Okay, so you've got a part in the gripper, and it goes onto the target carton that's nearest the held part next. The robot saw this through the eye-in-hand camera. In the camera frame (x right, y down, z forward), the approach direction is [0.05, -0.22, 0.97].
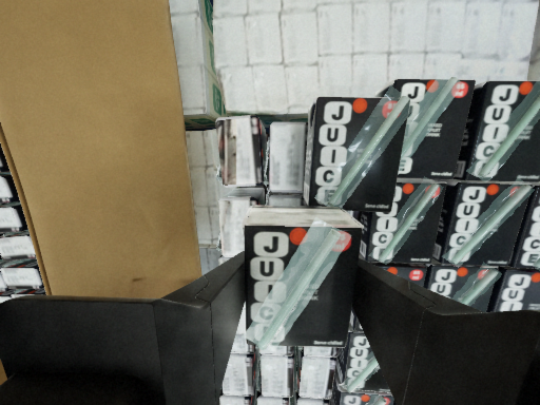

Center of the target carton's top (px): [287, 227]
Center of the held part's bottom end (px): [292, 254]
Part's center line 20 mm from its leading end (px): [296, 274]
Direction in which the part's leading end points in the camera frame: [0.02, -0.25, 0.97]
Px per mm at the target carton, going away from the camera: 1.2
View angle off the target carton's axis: 20°
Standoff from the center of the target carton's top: 39.3 mm
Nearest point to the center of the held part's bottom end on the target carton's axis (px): [289, 250]
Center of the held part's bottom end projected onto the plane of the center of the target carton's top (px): [289, 230]

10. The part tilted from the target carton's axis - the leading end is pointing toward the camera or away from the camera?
Toward

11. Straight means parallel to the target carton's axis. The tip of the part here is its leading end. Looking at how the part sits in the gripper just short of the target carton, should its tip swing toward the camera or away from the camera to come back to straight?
Its tip should swing 2° away from the camera.

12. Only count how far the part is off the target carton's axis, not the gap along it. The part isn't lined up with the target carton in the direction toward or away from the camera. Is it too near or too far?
Too far

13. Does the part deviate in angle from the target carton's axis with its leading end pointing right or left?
Left

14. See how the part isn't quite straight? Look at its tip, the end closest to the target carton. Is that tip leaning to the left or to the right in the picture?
Left
